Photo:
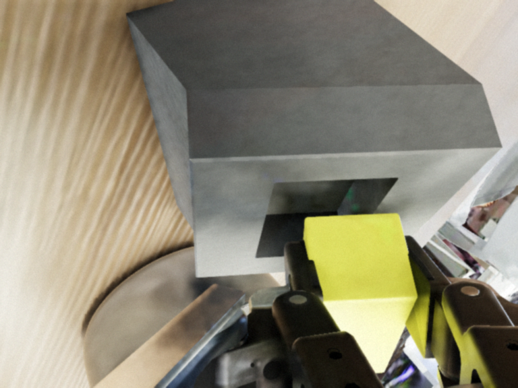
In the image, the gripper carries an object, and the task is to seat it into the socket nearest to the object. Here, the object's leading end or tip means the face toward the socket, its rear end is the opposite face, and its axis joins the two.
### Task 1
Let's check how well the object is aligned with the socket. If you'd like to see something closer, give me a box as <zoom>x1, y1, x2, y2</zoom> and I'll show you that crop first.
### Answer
<zoom>210, 90, 500, 380</zoom>
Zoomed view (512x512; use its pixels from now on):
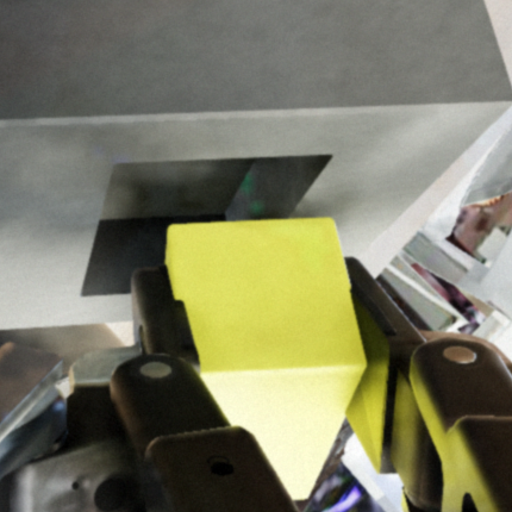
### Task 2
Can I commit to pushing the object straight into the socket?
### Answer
Not yet. Swing the object's rear end 14 degrees further from the camera, pivoting on its leading end. Turn it 6 degrees clockwise, as seen from its rear end. Shift the object 7 mm to the left and 20 mm nearer to the camera. Then guide it straight in.
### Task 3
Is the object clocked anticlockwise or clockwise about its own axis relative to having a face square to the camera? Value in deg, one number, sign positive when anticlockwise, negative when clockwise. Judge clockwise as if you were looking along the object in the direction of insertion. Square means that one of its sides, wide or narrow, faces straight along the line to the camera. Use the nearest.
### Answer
-10
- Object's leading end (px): (233, 306)
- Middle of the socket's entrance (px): (186, 236)
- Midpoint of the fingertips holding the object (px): (244, 309)
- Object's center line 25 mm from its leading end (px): (253, 424)
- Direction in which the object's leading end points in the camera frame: [-0.04, -0.78, 0.62]
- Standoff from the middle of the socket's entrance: 9 mm
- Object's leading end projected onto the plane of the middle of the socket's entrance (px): (227, 264)
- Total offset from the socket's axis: 21 mm
